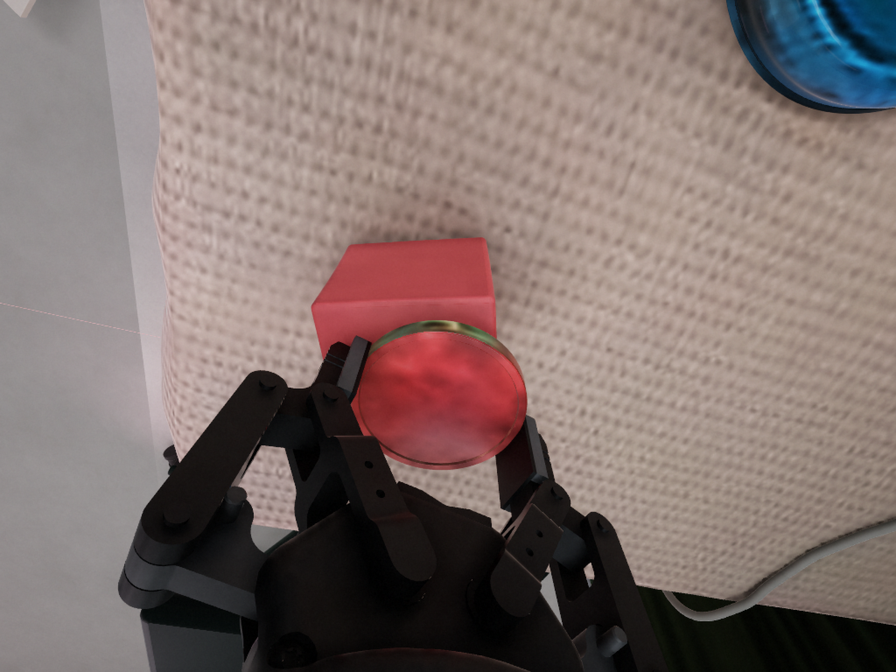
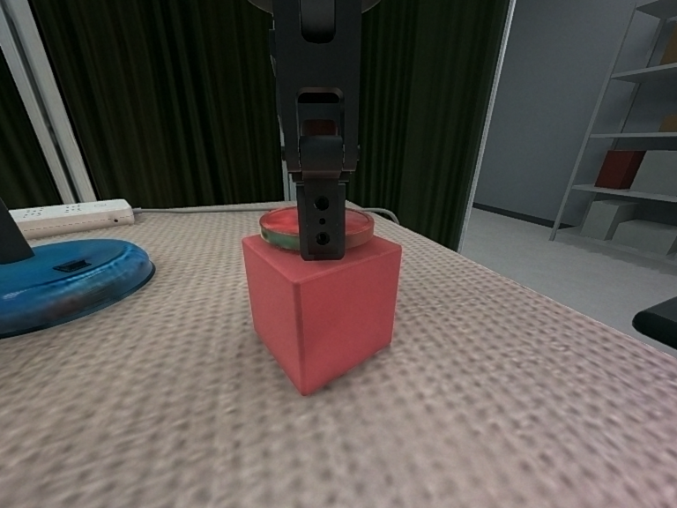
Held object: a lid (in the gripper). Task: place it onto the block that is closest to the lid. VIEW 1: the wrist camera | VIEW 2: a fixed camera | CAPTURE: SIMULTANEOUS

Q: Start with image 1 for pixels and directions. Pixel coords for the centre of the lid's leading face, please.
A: (439, 394)

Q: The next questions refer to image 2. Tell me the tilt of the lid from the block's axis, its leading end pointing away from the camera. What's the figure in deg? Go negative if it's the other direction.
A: 0

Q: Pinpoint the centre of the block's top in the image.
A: (319, 240)

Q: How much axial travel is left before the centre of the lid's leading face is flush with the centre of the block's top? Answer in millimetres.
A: 2 mm

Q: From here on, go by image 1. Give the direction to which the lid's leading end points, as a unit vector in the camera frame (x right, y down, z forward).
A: [0.03, -0.51, 0.86]

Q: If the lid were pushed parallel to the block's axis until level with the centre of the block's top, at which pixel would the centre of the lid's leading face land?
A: (439, 391)

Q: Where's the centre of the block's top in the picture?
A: (411, 379)

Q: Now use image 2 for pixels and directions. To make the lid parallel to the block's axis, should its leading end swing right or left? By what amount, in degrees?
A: right, 1 degree

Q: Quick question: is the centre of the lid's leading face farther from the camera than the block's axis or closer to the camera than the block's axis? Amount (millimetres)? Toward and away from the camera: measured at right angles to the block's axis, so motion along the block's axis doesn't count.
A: farther, 13 mm

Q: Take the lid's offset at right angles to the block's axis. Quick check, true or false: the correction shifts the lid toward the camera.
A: True

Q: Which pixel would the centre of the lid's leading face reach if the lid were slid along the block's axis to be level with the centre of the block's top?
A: (318, 233)

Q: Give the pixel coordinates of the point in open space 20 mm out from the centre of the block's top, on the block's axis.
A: (318, 207)

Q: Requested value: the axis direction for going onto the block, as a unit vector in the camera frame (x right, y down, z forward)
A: [-0.01, 0.92, 0.39]

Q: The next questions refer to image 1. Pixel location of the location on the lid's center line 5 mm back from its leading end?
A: (438, 402)

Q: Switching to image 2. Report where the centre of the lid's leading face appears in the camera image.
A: (317, 230)

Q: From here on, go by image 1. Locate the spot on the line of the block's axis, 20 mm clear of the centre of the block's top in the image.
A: (407, 410)
